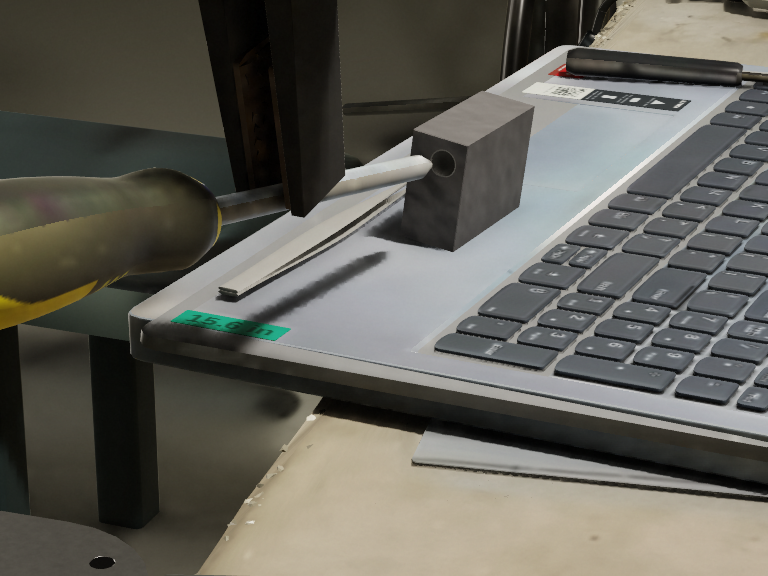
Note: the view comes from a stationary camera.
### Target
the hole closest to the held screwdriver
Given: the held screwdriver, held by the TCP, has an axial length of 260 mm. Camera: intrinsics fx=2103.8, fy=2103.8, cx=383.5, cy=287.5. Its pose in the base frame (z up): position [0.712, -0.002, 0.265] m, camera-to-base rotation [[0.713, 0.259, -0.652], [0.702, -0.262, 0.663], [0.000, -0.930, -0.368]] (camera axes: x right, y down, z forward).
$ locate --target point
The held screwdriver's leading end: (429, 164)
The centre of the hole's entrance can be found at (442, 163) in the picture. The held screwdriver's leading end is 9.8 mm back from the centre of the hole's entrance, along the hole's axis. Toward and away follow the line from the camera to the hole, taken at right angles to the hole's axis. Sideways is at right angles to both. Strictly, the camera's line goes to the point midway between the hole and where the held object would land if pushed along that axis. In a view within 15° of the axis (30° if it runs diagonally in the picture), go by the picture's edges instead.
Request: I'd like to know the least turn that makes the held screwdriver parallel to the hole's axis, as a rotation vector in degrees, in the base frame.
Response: [10, 3, -1]
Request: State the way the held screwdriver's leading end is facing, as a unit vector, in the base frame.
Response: [-0.28, 0.94, -0.18]
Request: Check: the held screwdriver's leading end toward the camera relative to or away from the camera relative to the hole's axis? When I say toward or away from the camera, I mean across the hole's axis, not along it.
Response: Toward
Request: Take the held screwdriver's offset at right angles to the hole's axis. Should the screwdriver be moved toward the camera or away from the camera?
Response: away from the camera
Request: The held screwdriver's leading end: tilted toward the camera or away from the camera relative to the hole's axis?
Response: Away
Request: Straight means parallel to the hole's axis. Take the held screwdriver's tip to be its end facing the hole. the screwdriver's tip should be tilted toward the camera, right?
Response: yes
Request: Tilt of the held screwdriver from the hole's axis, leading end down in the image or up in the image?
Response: Down
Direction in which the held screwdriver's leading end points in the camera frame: [0.46, -0.15, 0.88]
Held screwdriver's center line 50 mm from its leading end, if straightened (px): (354, 209)
